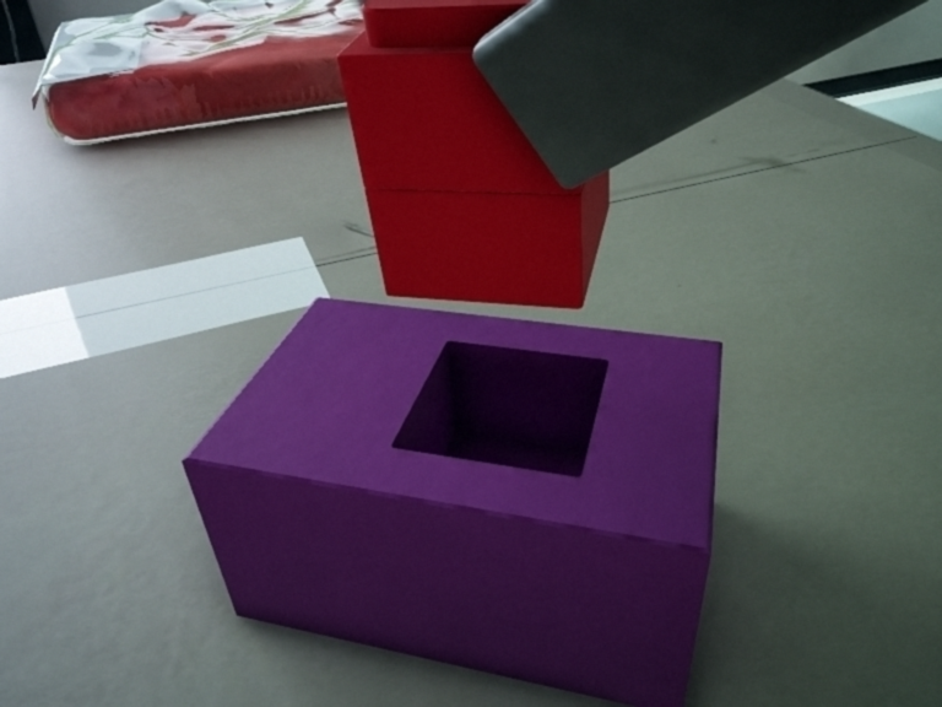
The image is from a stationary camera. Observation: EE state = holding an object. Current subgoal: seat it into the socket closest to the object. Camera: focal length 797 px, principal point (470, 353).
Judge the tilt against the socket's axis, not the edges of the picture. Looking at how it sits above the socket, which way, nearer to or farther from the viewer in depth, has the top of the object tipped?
Toward the viewer
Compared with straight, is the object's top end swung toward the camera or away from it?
The top end is swung toward the camera.
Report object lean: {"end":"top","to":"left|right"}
{"end":"top","to":"left"}
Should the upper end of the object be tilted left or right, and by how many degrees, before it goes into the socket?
Right, 3 degrees
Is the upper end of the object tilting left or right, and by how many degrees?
Left, 3 degrees
